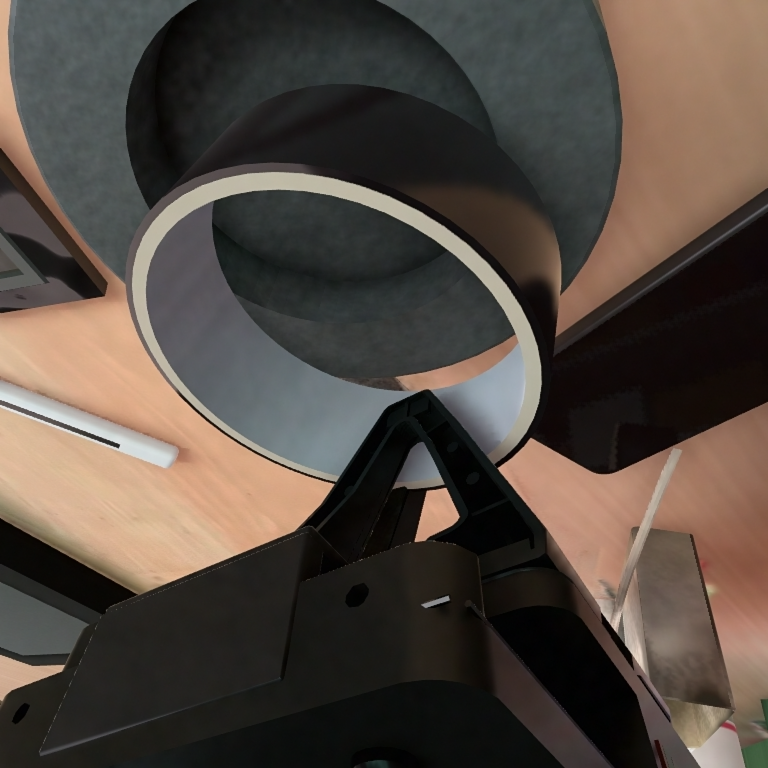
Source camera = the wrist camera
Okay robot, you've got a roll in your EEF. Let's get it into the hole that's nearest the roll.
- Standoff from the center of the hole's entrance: 14.3 mm
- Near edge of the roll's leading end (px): (429, 101)
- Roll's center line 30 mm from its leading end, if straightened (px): (347, 374)
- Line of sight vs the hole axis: 36°

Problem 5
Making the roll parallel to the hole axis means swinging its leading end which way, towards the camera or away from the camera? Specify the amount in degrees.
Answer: Towards, 1°

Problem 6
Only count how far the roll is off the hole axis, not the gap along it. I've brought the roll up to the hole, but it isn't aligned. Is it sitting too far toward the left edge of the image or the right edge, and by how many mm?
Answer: The right edge, 17.6 mm

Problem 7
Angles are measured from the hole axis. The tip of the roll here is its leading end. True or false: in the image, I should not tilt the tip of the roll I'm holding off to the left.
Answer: False
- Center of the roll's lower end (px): (369, 275)
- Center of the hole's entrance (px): (312, 189)

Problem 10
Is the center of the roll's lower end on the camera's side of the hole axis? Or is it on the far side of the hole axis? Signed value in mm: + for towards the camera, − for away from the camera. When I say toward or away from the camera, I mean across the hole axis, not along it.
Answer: -7.4

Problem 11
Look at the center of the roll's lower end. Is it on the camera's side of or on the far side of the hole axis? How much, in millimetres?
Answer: Far side, 7.4 mm
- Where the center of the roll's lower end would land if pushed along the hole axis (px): (377, 237)
